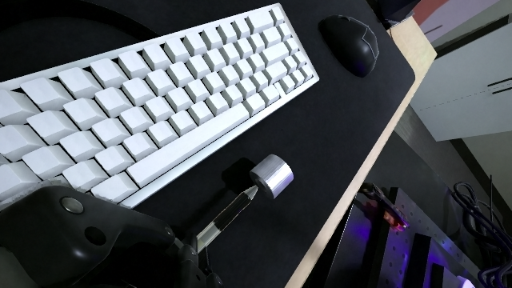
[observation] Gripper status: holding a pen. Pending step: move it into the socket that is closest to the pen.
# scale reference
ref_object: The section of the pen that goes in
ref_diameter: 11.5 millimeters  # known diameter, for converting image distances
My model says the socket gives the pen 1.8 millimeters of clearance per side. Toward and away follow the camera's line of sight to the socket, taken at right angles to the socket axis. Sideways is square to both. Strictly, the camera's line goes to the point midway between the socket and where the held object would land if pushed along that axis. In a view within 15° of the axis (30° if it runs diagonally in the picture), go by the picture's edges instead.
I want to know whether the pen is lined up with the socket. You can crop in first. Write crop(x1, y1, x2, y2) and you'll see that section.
crop(200, 140, 300, 240)
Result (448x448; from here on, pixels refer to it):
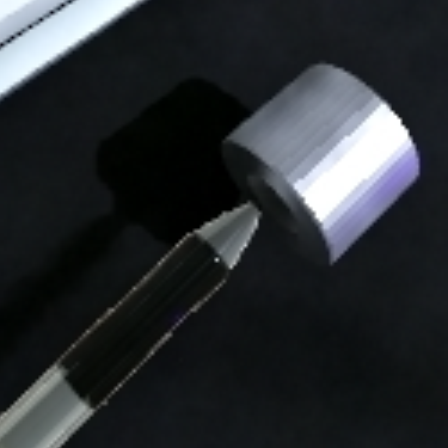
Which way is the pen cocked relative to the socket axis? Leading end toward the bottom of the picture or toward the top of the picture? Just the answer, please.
up
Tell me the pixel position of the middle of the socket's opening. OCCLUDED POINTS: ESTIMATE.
(273, 203)
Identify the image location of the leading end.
(260, 203)
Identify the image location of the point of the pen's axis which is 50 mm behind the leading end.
(64, 397)
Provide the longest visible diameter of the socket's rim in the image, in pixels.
76 px
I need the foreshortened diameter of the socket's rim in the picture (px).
19 px
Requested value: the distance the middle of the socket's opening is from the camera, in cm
14.8 cm
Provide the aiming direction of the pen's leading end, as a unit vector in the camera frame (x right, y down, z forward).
[0.71, -0.61, 0.35]
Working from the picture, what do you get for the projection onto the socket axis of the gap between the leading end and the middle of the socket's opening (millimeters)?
2.1 mm
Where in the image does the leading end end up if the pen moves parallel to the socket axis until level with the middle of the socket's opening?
(267, 196)
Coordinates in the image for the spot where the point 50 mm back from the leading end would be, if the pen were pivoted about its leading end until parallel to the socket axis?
(56, 390)
